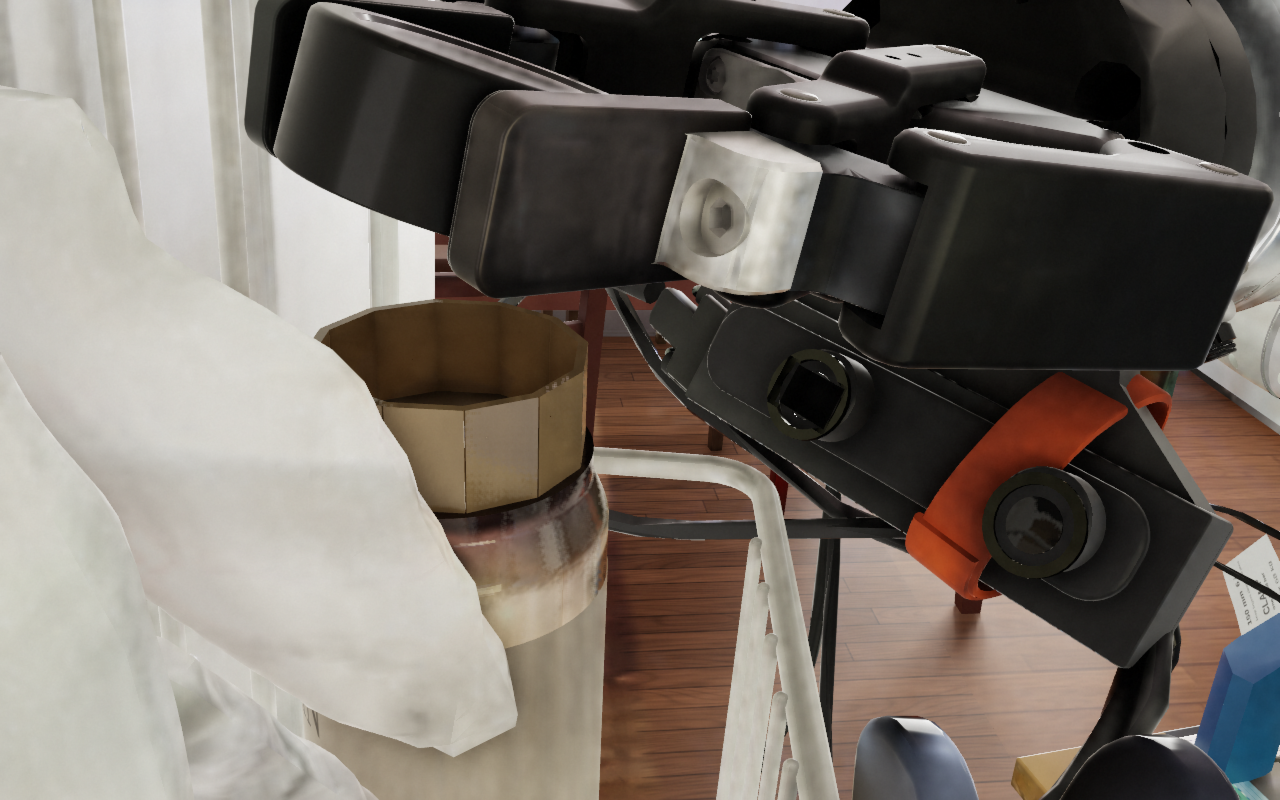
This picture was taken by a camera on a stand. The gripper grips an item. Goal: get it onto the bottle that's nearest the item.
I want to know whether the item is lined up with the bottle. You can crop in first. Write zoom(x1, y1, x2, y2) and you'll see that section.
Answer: zoom(120, 10, 640, 530)
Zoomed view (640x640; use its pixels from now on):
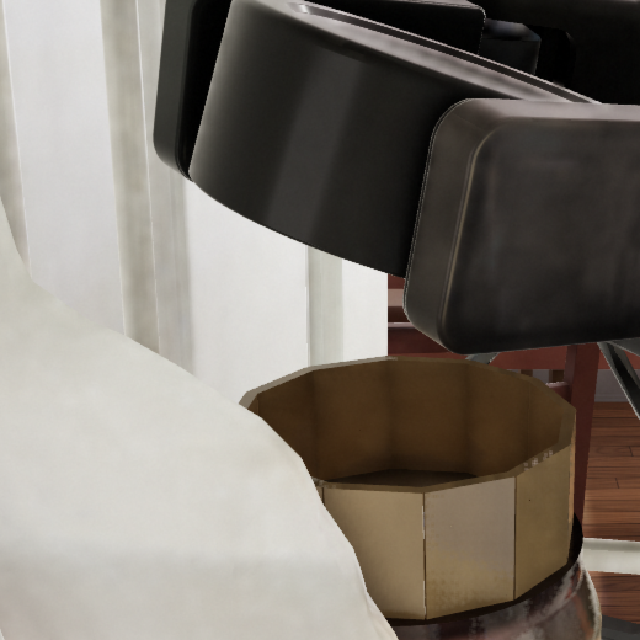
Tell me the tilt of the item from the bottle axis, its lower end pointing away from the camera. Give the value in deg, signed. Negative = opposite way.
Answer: -5
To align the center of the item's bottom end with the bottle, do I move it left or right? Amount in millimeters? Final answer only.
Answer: 0.3 mm right
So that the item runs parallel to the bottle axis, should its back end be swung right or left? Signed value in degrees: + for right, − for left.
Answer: -17
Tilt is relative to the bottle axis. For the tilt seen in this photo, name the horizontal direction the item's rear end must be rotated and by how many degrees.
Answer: Left, 17°
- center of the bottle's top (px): (404, 415)
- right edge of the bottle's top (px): (578, 415)
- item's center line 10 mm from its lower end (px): (427, 141)
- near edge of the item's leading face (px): (406, 280)
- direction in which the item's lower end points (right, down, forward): [-0.32, 0.91, 0.28]
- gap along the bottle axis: 20.6 mm
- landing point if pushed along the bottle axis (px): (402, 414)
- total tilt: 18 deg
